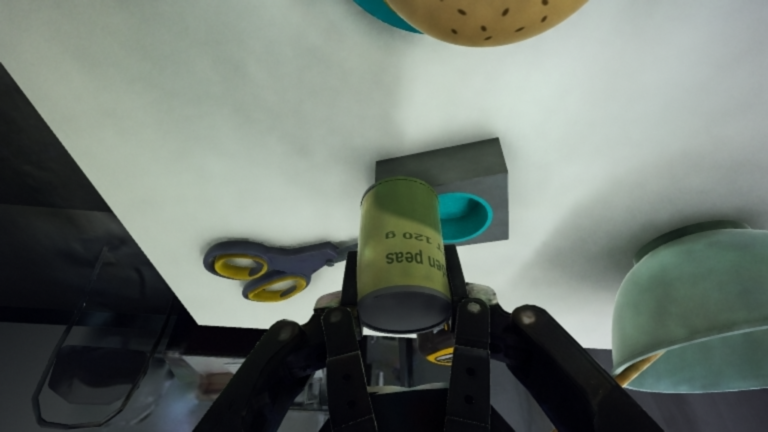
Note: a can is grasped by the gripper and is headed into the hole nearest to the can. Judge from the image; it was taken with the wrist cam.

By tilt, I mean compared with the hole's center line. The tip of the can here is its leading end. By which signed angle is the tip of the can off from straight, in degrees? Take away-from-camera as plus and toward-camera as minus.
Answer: +2.3°
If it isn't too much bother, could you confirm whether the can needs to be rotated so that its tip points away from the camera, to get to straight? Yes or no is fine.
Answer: No
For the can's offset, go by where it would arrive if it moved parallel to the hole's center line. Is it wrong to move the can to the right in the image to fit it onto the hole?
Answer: No
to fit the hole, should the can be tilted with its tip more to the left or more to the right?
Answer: right
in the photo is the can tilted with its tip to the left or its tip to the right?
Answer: left
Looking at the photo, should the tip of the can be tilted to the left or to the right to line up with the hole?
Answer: To the right.
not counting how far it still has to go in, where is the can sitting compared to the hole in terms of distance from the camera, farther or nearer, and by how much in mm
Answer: nearer, 26.4 mm
